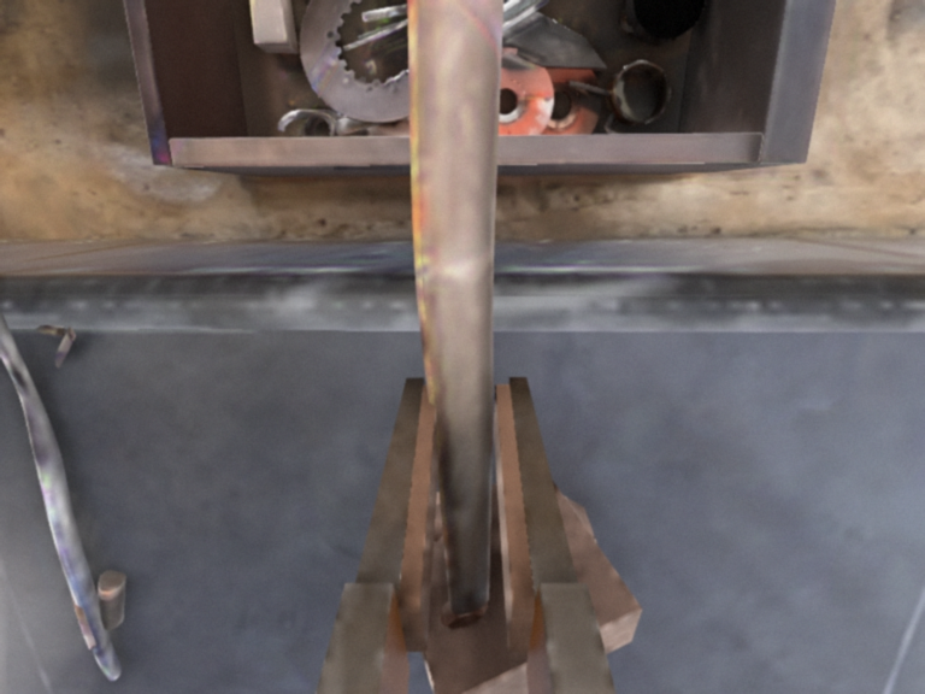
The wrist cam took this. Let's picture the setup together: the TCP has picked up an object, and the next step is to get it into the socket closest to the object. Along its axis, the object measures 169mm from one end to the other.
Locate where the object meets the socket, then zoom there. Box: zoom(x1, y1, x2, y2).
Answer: zoom(390, 490, 550, 650)
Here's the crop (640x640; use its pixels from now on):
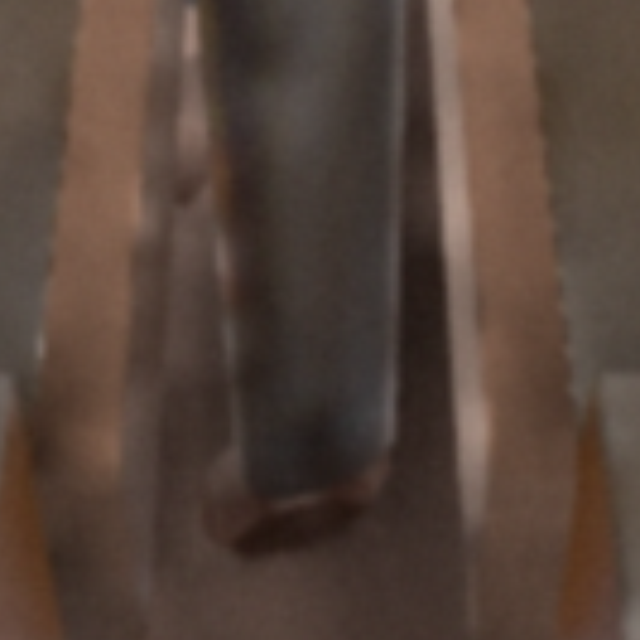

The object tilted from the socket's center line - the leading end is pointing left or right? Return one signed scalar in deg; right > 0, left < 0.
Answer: -3

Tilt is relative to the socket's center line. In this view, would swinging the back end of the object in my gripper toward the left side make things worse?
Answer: No
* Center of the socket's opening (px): x=292, y=481
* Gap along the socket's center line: 2.8 mm
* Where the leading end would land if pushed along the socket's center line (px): x=317, y=488

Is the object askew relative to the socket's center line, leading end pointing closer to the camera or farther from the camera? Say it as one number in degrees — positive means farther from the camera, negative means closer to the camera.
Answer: -11

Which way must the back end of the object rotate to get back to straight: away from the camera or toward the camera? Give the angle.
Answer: Toward the camera, 11°
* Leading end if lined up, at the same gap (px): x=290, y=460
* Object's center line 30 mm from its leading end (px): x=310, y=111
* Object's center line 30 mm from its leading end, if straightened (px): x=294, y=196
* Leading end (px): x=315, y=466
